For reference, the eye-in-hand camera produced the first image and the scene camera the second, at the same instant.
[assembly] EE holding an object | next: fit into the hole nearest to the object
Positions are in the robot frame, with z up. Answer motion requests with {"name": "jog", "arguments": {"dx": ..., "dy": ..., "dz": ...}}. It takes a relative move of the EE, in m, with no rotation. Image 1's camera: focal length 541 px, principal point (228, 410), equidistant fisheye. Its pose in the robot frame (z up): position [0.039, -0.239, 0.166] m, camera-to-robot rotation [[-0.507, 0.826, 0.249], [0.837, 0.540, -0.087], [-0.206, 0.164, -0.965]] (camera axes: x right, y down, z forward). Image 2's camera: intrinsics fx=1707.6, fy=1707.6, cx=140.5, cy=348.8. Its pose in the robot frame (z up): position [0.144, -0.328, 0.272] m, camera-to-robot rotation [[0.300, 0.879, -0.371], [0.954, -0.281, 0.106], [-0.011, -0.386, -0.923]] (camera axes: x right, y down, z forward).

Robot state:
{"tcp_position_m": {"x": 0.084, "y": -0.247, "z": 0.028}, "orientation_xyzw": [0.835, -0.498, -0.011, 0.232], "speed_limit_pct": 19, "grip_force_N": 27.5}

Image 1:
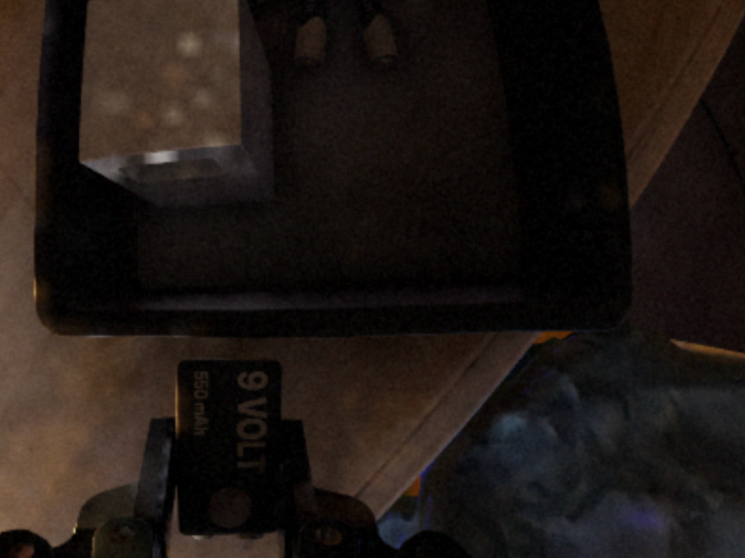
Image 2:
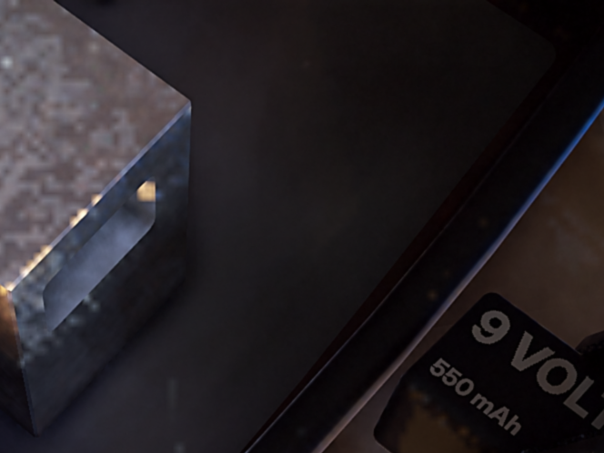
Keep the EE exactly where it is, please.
{"name": "jog", "arguments": {"dx": 0.000, "dy": 0.000, "dz": 0.000}}

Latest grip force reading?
27.5 N
